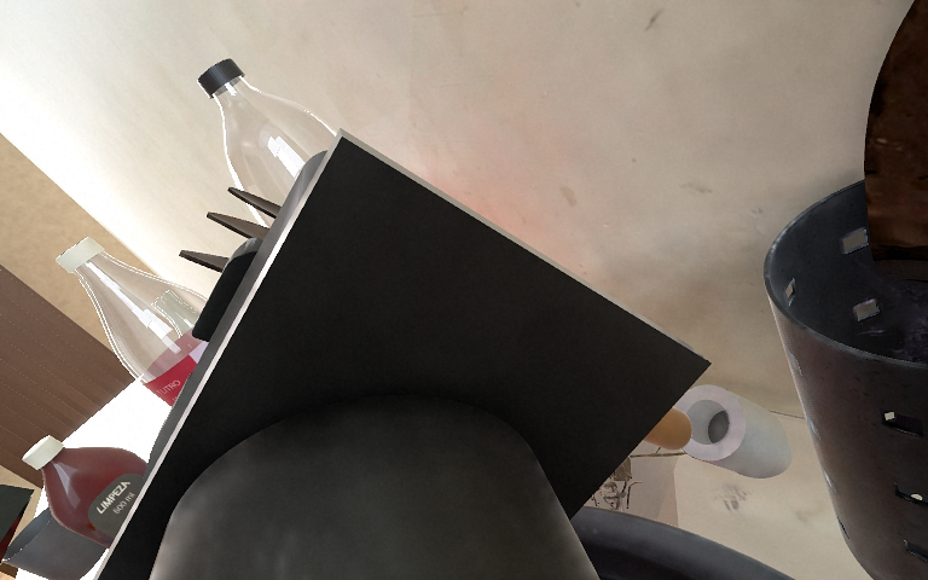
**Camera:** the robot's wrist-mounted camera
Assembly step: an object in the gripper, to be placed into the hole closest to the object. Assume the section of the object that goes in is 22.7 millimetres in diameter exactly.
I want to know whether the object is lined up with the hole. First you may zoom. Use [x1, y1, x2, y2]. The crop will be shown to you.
[600, 400, 760, 560]
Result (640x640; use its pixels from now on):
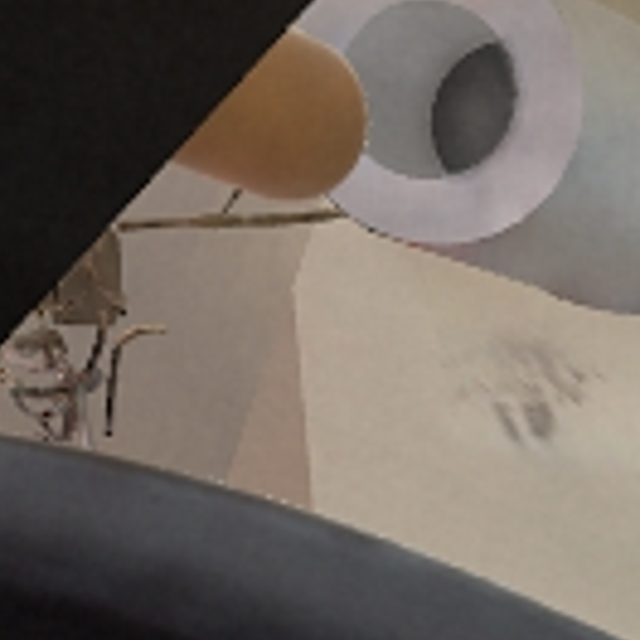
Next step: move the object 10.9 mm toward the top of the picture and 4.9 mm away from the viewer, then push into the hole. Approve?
No. Tilt the object's rear end 2° toward the bottom of the picture and 2° toward the viewer, pivoting on its leading end. Then make that move, and push it straight in.
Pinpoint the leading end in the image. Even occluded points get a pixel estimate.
[301, 124]
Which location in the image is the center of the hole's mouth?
[423, 87]
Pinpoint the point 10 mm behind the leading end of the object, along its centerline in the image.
[256, 104]
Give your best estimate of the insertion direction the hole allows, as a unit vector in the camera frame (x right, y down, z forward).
[0.79, 0.36, 0.49]
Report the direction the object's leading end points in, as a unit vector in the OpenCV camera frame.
[0.80, 0.40, 0.45]
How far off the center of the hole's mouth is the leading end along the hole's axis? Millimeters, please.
33.5 mm
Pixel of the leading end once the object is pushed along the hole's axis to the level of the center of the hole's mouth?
[432, 172]
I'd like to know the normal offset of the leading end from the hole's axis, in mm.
11.9
